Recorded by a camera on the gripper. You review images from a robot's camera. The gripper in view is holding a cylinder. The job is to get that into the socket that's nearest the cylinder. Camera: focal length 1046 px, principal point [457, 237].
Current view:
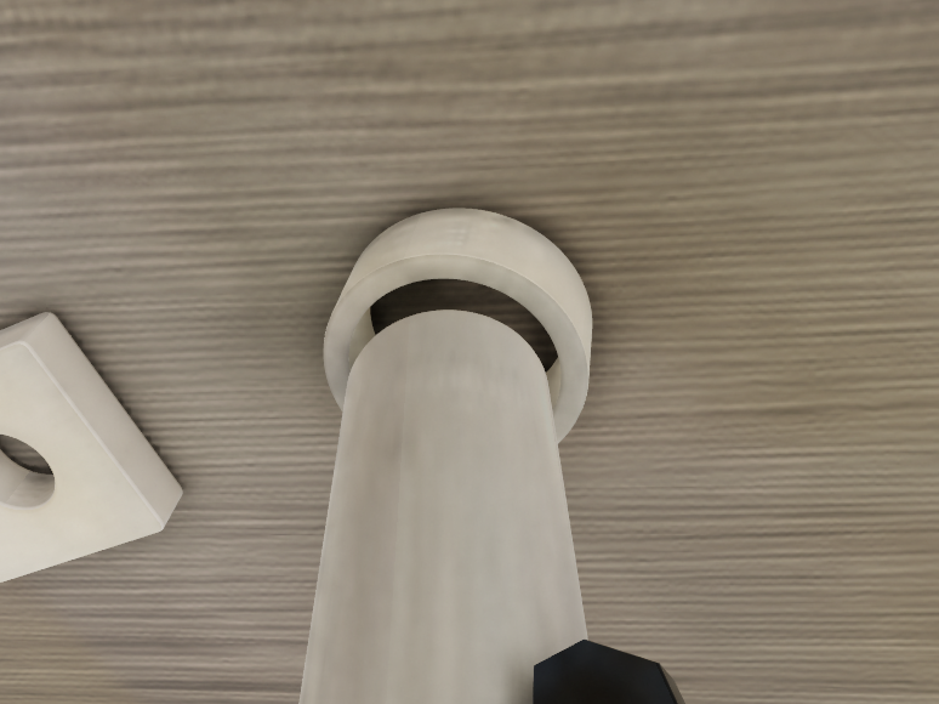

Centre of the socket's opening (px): [452, 372]
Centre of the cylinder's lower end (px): [447, 394]
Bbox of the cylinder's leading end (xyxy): [347, 306, 548, 474]
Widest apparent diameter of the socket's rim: 215 px
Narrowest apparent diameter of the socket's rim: 173 px
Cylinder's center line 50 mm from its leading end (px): [449, 672]
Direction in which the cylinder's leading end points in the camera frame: [-0.01, -0.44, 0.90]
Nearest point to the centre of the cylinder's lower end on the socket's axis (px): [445, 402]
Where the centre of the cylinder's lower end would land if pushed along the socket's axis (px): [455, 364]
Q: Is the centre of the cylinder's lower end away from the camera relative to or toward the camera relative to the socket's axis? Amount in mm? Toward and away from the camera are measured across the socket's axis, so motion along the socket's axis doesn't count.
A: Toward, 2 mm
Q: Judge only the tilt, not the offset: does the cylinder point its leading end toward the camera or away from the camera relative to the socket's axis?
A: Away
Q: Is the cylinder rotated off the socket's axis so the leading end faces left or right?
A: Left
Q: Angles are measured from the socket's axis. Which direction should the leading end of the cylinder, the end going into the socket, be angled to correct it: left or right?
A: right
